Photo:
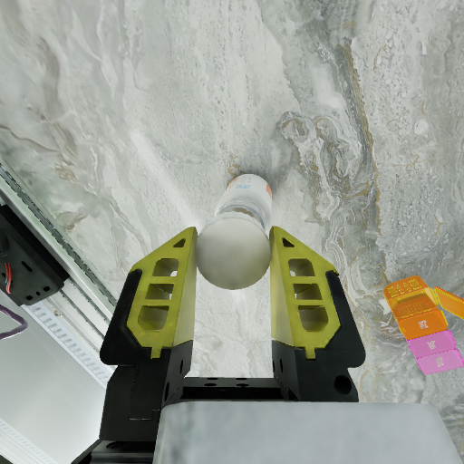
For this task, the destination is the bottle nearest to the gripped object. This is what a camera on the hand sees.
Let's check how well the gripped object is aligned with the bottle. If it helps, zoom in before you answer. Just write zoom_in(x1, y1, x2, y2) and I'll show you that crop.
zoom_in(160, 160, 300, 300)
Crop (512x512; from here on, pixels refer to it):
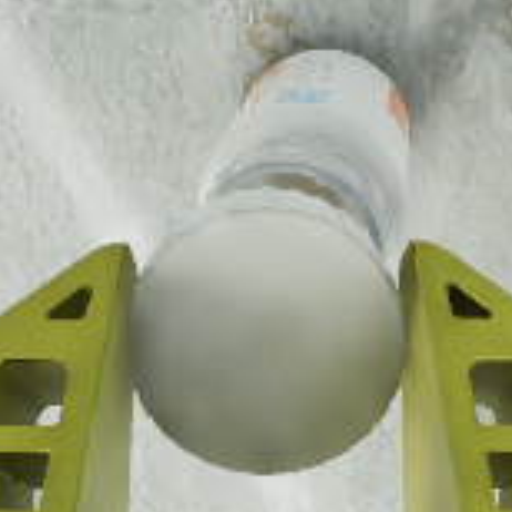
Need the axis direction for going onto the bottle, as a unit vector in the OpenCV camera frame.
[0.15, -0.42, 0.89]
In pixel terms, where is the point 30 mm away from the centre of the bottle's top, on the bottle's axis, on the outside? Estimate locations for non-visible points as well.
[263, 330]
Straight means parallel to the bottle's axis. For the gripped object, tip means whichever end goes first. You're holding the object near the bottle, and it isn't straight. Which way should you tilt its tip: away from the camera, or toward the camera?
toward
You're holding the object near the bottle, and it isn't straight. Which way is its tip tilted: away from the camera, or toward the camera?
away
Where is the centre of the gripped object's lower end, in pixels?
[266, 316]
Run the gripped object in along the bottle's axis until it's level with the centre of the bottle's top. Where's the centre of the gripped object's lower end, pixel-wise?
[289, 243]
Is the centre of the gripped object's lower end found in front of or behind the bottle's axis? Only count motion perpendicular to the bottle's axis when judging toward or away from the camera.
In front
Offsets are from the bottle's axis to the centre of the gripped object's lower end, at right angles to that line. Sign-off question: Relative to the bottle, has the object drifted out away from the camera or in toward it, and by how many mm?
In toward the camera, 1.9 mm
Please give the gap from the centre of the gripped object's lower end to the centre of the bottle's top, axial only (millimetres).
28.7
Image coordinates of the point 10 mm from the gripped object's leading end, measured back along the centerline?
[266, 336]
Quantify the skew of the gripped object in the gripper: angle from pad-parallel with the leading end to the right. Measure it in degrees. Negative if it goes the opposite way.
0
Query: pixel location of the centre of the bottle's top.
[287, 252]
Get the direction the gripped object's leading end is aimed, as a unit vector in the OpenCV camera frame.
[0.00, -0.24, 0.97]
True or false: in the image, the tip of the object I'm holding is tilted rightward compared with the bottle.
False
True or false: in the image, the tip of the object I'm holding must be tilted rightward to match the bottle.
True
